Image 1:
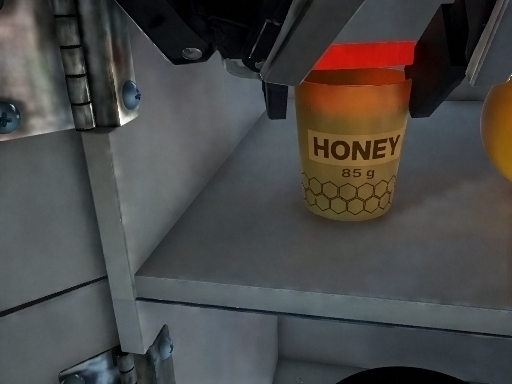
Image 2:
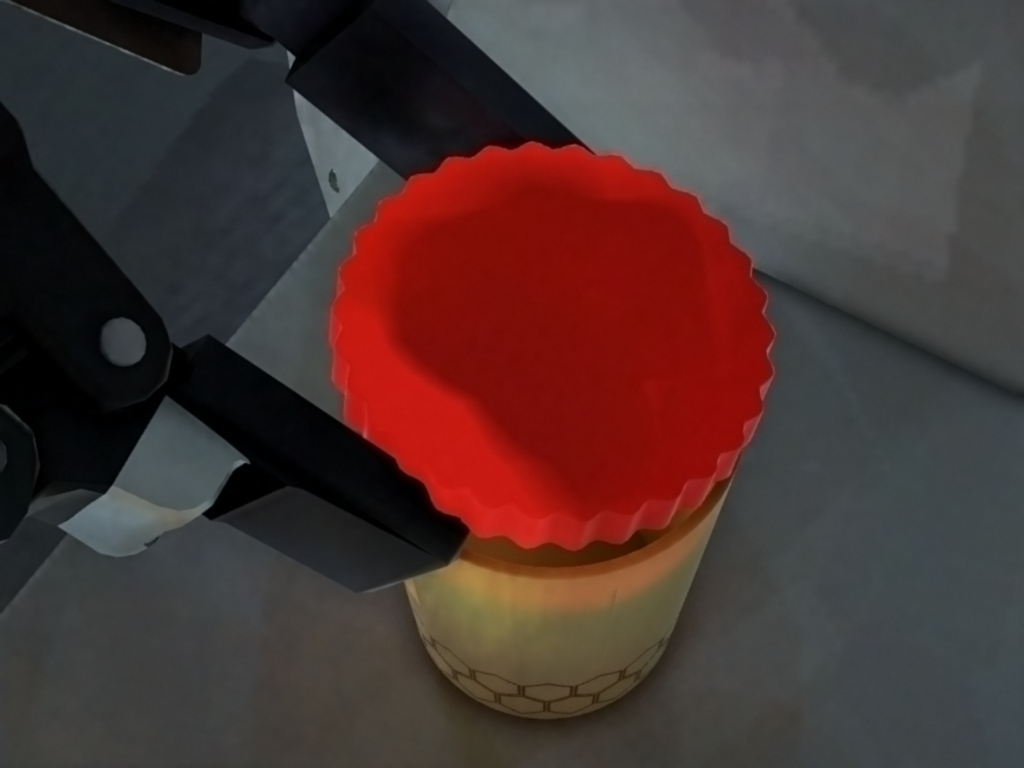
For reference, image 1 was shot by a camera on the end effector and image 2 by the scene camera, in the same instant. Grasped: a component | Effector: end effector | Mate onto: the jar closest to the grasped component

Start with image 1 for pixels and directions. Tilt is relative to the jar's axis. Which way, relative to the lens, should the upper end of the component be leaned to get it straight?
Toward the lens

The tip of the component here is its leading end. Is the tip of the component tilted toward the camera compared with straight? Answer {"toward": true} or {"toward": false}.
{"toward": true}

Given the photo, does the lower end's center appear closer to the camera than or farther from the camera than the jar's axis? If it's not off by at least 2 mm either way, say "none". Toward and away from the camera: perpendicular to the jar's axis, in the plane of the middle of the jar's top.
Closer

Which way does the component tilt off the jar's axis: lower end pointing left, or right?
Right
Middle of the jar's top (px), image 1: (352, 74)
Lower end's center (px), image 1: (343, 66)
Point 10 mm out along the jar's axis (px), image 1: (354, 47)
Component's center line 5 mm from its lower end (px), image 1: (343, 52)
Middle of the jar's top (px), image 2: (552, 402)
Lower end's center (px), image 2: (547, 354)
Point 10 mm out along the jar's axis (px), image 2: (553, 355)
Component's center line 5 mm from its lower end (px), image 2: (553, 331)
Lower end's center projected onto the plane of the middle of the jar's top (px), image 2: (547, 370)
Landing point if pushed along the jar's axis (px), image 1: (343, 76)
